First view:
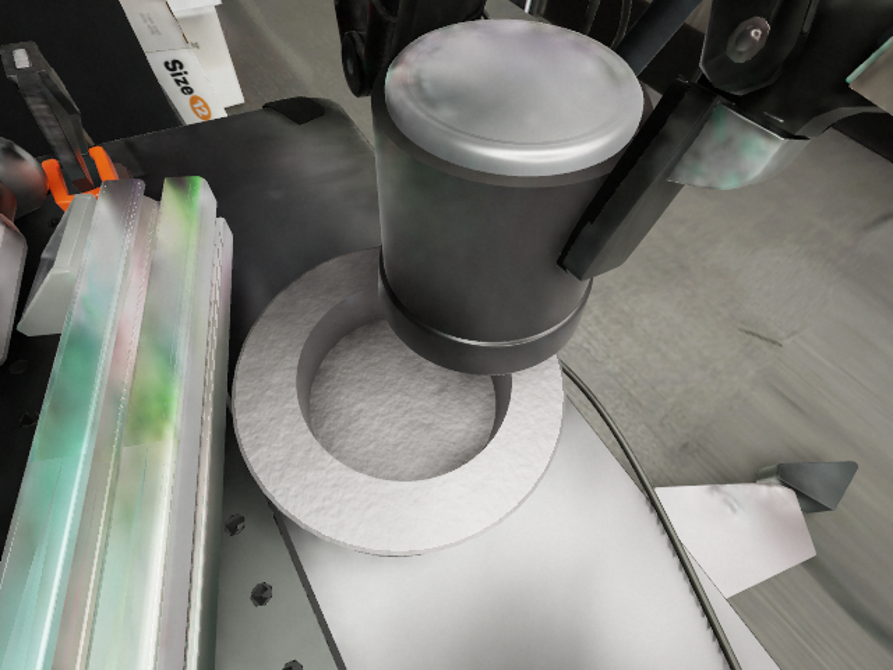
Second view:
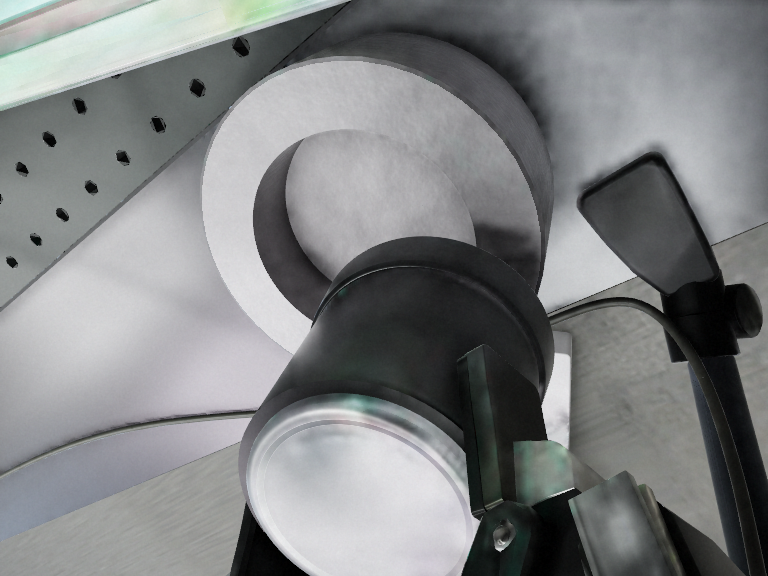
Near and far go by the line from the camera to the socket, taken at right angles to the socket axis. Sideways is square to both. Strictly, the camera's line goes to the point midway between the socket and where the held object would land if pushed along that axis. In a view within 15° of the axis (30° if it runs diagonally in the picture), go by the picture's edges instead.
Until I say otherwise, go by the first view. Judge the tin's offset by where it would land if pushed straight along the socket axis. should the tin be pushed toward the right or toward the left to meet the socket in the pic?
toward the left

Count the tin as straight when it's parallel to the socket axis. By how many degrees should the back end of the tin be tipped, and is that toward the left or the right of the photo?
6°, toward the right.

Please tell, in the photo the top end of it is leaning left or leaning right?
left

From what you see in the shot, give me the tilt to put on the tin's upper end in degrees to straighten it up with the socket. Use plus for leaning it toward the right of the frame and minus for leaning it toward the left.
6°

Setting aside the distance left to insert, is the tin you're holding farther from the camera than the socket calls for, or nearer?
Farther

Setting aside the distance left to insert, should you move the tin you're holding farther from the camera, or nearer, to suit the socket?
Nearer
